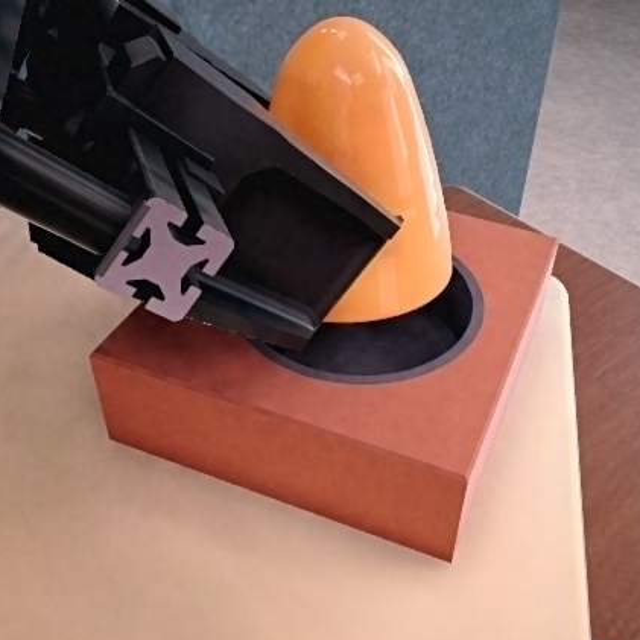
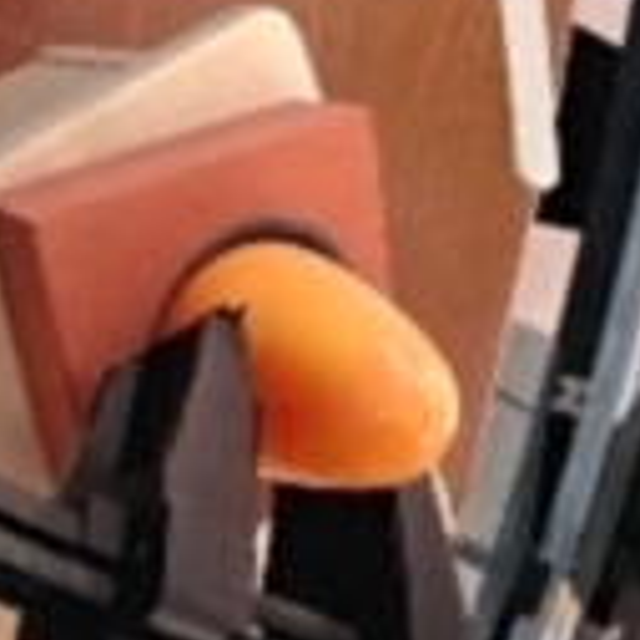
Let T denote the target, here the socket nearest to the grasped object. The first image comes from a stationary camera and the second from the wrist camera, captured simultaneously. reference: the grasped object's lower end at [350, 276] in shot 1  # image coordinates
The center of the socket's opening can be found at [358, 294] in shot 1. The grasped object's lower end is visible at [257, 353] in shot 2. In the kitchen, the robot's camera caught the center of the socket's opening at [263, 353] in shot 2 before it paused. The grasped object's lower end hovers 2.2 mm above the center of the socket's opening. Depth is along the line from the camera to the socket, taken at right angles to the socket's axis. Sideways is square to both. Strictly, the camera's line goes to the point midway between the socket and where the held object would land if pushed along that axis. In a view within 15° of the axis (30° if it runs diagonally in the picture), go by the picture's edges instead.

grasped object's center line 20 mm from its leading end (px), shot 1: [346, 172]
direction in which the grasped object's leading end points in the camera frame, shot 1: [0.02, 0.84, 0.55]
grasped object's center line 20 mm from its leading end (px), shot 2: [324, 383]
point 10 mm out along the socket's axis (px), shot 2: [300, 371]
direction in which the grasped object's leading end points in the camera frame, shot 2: [-0.49, -0.09, 0.87]
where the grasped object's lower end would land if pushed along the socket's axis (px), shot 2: [249, 349]
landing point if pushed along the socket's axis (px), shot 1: [349, 285]

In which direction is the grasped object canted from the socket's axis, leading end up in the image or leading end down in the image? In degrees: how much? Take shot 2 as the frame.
0°

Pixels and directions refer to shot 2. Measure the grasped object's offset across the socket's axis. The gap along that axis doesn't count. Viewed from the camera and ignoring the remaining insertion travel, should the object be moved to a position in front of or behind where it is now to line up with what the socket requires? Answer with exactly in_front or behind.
behind

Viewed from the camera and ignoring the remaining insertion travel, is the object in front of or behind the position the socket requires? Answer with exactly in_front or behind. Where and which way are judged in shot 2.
in_front

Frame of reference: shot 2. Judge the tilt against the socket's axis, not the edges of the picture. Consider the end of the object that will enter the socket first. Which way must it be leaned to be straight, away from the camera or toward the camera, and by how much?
Toward the camera, 9°

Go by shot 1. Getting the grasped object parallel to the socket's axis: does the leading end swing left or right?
left

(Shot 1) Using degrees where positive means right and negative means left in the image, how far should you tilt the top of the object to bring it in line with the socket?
4°
